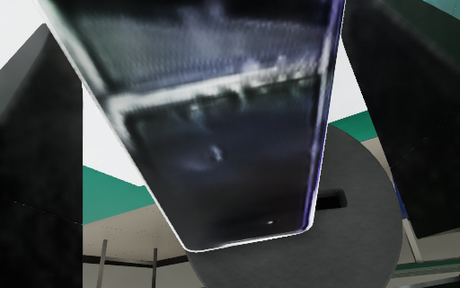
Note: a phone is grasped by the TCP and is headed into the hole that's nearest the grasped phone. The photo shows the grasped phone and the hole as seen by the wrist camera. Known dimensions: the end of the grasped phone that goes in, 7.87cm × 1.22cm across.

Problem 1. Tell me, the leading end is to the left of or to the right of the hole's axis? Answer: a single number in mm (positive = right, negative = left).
-25.0
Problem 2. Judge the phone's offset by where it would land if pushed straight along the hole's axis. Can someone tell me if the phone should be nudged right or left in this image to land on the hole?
It should be nudged right.
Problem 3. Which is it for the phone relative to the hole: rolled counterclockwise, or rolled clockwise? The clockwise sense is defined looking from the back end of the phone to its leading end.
Counterclockwise
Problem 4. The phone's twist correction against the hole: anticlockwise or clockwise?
The twist correction is clockwise.
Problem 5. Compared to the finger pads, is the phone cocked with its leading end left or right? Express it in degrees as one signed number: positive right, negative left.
+1
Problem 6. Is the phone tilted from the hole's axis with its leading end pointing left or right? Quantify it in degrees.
Right, 1°
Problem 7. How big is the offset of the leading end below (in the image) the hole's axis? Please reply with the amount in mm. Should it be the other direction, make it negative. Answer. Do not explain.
+20.6
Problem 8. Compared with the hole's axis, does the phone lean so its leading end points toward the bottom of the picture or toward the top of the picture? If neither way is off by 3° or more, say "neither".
Down
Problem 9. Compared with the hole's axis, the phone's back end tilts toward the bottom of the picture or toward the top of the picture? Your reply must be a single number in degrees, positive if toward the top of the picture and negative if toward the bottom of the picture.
+14
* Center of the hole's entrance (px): (284, 203)
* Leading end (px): (247, 234)
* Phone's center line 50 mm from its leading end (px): (238, 189)
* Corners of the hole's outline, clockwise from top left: (225, 200), (343, 187), (348, 207), (226, 219)
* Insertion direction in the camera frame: [0.12, 0.48, 0.87]
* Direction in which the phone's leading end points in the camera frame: [0.14, 0.68, 0.72]
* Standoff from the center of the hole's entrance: 4.8 mm
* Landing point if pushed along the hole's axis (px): (248, 236)
